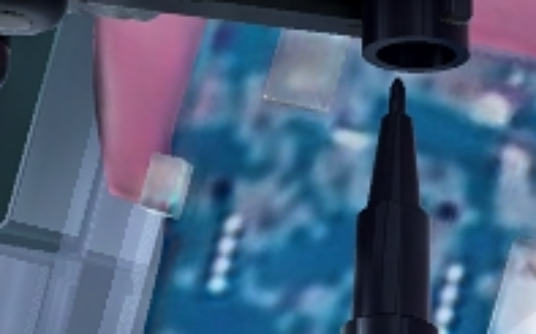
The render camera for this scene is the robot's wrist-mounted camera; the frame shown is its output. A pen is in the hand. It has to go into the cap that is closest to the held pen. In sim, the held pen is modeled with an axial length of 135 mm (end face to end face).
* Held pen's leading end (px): x=398, y=78
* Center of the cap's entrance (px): x=415, y=54
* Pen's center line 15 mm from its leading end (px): x=393, y=219
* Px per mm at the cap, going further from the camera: 3.4
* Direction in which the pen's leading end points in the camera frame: [0.02, -0.98, 0.19]
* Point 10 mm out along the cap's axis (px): x=413, y=151
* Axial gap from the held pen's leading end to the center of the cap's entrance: 2.6 mm
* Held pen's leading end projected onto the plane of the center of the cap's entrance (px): x=398, y=53
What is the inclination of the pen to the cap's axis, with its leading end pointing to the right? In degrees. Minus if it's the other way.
0
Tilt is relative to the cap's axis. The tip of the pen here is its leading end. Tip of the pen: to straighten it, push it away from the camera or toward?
Toward
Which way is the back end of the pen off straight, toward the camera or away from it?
Toward the camera, by 6°.
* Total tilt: 6°
